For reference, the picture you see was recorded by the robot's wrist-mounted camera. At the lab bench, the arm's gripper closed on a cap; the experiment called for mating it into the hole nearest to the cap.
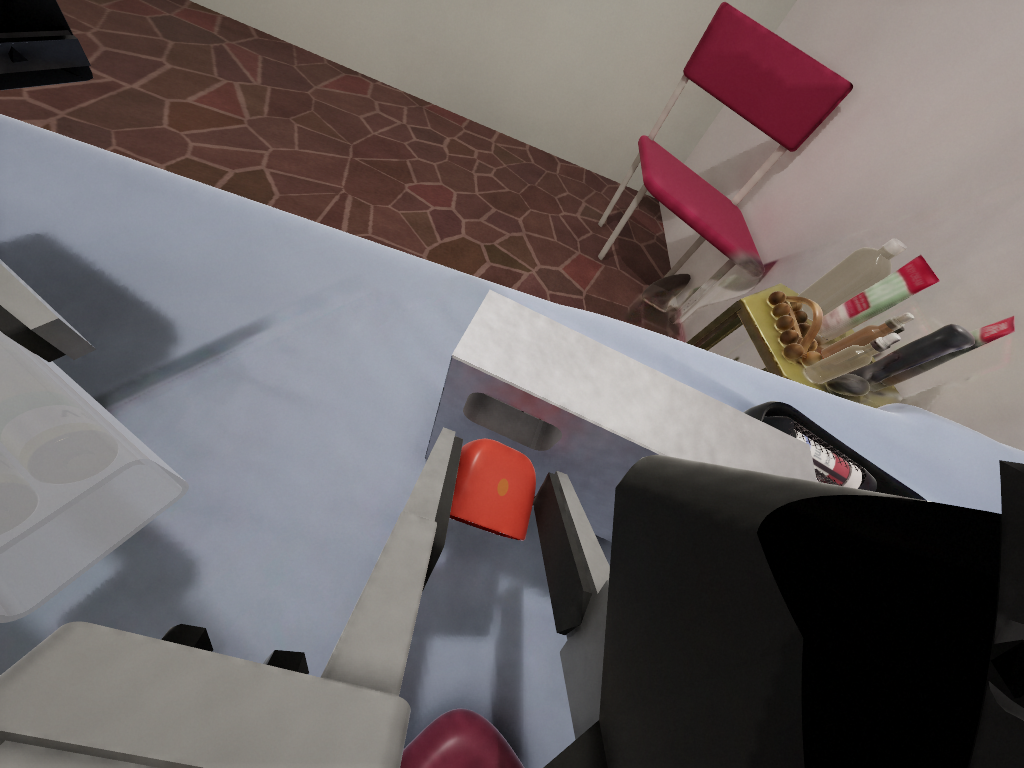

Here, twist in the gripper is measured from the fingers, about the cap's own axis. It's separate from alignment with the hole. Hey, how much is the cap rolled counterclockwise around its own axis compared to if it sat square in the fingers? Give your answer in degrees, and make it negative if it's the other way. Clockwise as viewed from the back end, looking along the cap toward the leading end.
-14
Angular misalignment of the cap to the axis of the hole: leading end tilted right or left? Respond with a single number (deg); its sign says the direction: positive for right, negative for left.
-4
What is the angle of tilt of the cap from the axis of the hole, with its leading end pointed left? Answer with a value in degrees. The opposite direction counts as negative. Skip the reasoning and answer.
4
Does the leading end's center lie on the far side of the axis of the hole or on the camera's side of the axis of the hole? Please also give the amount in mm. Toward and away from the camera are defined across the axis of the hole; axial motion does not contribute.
far side, 4 mm
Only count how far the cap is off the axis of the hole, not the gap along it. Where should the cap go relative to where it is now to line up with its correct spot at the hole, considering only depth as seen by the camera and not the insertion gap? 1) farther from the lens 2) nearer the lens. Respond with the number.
2
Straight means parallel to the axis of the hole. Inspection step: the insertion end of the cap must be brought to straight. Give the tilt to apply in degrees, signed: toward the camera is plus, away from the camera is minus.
-9°
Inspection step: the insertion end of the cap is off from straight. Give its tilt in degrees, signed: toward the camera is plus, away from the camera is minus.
9°
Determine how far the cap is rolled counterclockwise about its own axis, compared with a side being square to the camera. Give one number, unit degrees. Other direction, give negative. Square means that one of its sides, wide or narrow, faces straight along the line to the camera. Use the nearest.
-27
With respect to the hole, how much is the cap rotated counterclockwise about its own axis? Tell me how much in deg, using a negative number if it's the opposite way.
-18
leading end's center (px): (502, 447)
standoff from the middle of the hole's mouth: 7 mm
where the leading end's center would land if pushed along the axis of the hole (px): (509, 429)
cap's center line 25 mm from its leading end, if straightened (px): (474, 521)
